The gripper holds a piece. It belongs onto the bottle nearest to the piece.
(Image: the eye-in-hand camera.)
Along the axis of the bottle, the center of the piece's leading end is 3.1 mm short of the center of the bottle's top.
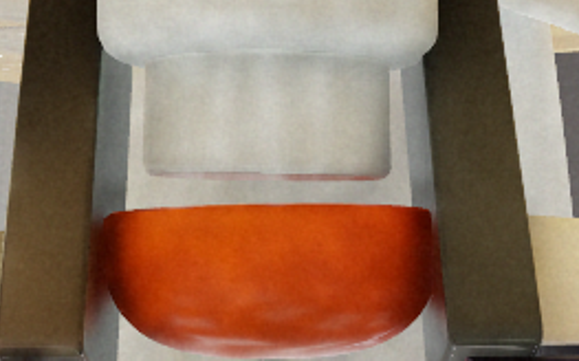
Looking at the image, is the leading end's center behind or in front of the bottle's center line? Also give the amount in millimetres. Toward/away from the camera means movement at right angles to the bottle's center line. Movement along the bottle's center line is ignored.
Can't tell exactly from this view: somewhere between 15 mm in front and 11 mm behind. I'd look again from closer, or from another side.
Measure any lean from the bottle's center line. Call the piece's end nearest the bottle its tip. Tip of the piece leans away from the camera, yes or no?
Yes
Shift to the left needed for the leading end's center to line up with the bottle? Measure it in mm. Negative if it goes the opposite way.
0
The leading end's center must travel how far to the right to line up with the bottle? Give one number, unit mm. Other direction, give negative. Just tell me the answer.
0
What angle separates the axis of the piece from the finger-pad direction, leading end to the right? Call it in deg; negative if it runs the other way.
0
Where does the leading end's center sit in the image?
(268, 213)
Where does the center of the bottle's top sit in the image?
(266, 177)
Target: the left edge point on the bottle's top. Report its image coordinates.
(141, 175)
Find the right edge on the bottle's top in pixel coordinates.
(392, 179)
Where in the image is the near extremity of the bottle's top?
(266, 173)
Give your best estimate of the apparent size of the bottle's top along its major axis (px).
249 px
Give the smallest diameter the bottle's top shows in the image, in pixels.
8 px
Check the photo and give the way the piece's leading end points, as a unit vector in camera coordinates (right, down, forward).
[-0.01, -0.96, 0.29]
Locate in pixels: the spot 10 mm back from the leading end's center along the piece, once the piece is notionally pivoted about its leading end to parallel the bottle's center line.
(268, 330)
